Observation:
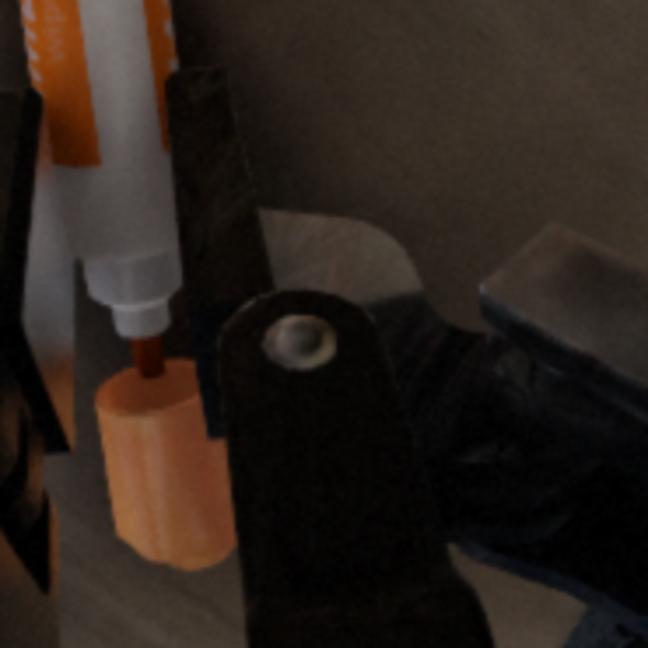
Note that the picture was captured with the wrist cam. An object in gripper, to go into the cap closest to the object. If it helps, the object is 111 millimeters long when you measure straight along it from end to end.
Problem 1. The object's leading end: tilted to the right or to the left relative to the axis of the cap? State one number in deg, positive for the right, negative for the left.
-4
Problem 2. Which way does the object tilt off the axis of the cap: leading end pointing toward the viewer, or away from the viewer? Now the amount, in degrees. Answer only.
4 degrees away
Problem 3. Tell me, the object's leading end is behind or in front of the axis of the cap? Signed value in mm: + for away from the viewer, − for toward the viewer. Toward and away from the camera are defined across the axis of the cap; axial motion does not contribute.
3.1
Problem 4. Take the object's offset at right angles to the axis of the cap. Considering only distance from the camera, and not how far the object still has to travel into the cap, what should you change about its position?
Move it closer to the camera
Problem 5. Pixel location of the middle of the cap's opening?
(155, 385)
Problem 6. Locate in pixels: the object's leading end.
(150, 372)
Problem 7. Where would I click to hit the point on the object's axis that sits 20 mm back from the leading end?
(128, 233)
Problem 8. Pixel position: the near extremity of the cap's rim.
(161, 408)
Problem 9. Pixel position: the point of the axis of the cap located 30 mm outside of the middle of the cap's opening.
(104, 165)
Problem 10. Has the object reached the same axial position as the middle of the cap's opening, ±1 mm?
yes
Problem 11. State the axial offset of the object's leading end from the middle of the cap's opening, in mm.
0.7
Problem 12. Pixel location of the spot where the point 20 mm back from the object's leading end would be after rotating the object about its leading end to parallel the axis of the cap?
(117, 232)
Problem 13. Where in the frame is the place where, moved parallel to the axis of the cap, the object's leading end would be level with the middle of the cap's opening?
(151, 376)
